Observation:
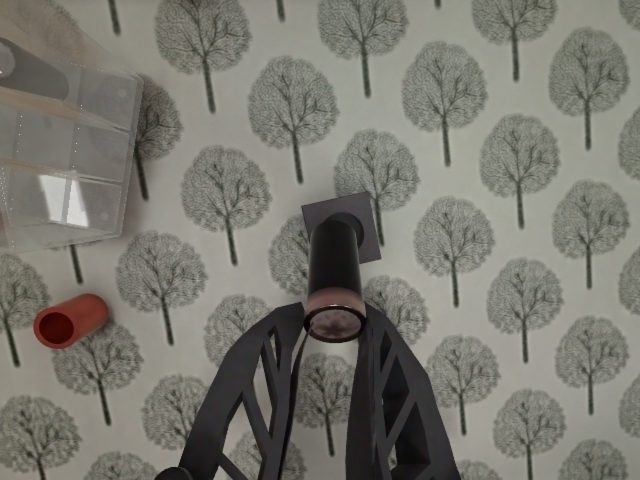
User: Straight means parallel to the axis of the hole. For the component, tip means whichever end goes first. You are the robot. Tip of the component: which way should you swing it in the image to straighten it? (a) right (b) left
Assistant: b
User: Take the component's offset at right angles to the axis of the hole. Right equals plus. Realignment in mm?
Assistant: 6 mm
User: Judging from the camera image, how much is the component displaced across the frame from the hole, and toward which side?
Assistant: 6 mm toward the left
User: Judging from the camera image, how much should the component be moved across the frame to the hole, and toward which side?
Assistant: 6 mm toward the right
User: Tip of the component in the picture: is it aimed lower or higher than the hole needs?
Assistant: higher
